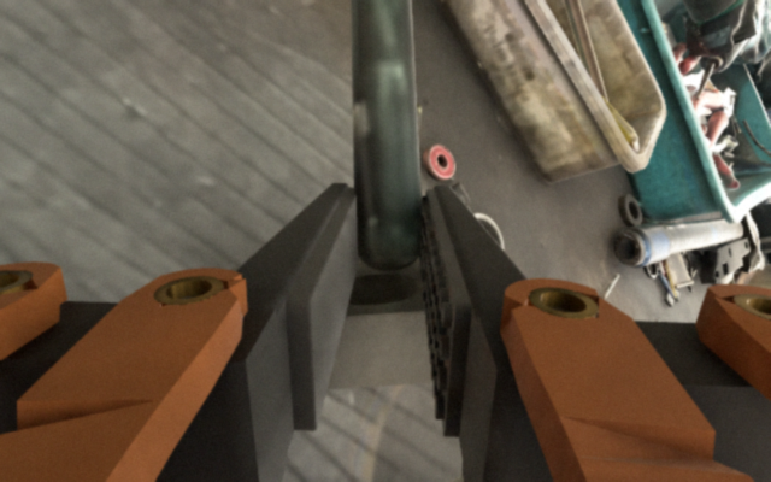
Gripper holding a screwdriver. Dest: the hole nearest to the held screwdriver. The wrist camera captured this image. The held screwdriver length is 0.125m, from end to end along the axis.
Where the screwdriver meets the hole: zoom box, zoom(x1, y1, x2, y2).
zoom(180, 0, 510, 330)
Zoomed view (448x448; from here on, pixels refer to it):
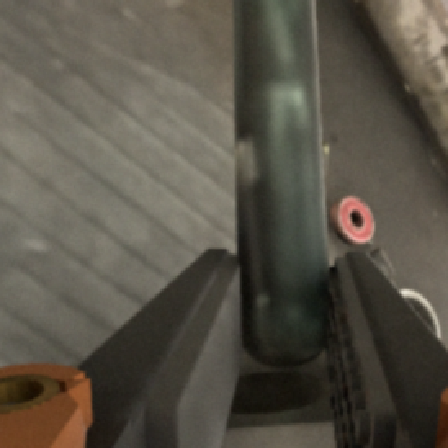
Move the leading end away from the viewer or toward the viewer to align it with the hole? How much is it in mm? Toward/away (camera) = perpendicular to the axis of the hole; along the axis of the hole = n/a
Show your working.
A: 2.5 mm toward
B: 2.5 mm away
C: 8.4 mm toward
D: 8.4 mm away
Leading end at (286, 365), hole at (265, 391)
Gap along the axis ≈ 1.3 mm
Pushed straight in, it lands at (287, 371)
Its miss has a component of 18.6 px away from the viewer
Scale that way ≈ 2.21 px/mm
Offset = 18.6 / 2.21 = 8.4 mm
=> C
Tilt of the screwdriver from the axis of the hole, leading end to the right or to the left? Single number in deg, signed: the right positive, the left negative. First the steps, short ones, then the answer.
Leading end at (286, 365)
50 mm back along its center line: (270, 89)
If it were straight, that would be at (273, 90)
The difference has a component of 3.5 px to the left
At about 6.07 px/mm, that's 3.5 / 6.07 = 0.6 mm
Its tail end leans asin(0.6 / 50) = 1° that way, so its leading end points to the right
=> 1
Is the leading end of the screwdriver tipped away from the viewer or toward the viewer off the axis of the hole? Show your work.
If it were straight, the screwdriver would be seen about 67° from end-on
It's seen about 63° from end-on
Its tail end leans 67 - 63 = 4° toward the viewer, so its leading end points away from the viewer
=> Away
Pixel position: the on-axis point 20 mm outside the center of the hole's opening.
(259, 285)
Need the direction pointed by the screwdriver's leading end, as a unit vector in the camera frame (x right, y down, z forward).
[0.06, 0.92, 0.38]
